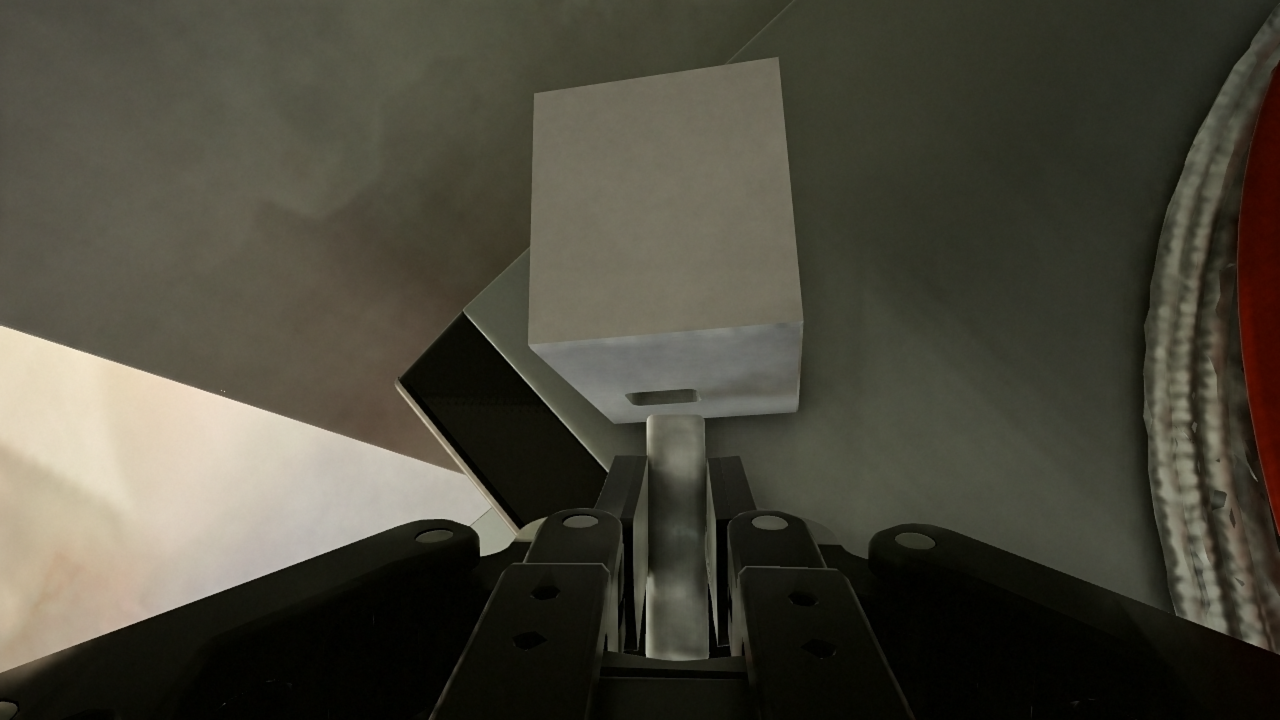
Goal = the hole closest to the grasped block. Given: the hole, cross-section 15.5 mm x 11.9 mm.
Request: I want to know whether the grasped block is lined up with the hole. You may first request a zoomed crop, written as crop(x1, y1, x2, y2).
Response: crop(480, 280, 860, 660)
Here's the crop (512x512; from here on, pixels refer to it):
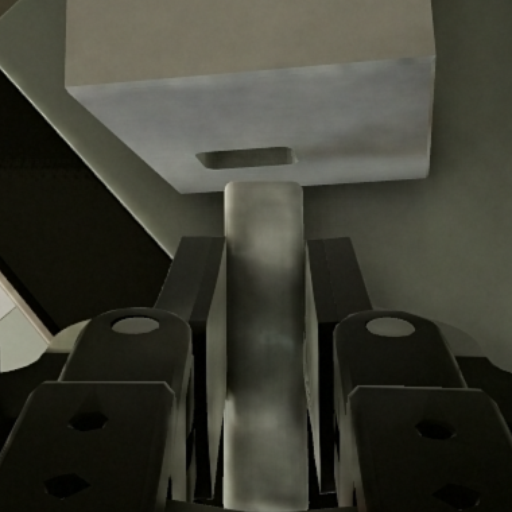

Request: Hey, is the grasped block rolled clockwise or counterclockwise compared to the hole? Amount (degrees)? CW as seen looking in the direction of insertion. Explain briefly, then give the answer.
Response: Across its leading end, its midline runs from [224, 184] to [301, 185]
Matched to the hole, that would run from [225, 186] to [301, 183]
So it's rolled about 10° clockwise
So: clockwise, 10°

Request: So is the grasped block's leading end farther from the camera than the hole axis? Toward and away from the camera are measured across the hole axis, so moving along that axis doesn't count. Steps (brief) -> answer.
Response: Leading end at [263, 184], hole at [247, 158]
Gap along the axis ≈ 5.1 mm
Pushed straight in, it lands at [261, 153]
Its miss has a component of 5.0 px closer to the camera
Scale that way ≈ 1.55 px/mm
Offset = 5.0 / 1.55 = 3.2 mm
So: no

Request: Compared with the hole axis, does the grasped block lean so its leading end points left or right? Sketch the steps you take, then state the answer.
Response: Leading end at [263, 184]
30 mm back along its center line: [264, 384]
If it were straight, that would be at [270, 384]
The difference has a component of 6.1 px left
At about 6.8 px/mm, that's 6.1 / 6.8 = 0.9 mm
Its tail end leans asin(0.9 / 30) = 2° that way, so its leading end points right
So: right

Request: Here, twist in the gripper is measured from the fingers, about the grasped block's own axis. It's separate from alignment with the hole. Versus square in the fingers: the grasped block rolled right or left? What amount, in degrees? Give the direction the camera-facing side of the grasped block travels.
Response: right, 2°

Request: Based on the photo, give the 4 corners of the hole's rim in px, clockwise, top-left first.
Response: [192, 152], [290, 145], [299, 163], [207, 170]

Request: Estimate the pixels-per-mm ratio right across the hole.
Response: 6.2

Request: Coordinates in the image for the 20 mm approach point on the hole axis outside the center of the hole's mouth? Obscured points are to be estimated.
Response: [251, 283]

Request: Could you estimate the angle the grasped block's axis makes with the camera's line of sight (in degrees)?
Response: 77°
